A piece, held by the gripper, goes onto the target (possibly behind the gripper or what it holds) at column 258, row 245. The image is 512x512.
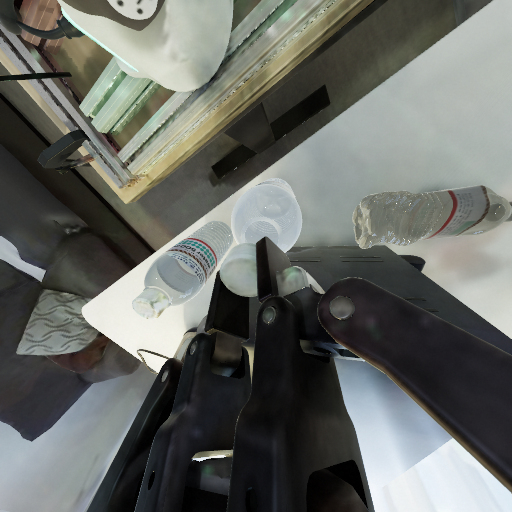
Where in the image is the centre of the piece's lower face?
(249, 264)

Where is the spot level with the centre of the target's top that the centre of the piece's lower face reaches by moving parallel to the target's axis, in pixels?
(253, 253)

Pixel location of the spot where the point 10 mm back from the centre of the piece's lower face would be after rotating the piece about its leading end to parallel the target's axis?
(245, 273)

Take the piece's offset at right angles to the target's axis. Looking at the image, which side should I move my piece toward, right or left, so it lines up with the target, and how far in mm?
Right, 2 mm

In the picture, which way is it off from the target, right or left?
left

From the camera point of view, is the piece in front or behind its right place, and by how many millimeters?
Behind, 7 mm

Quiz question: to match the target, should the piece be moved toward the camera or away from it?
Toward it
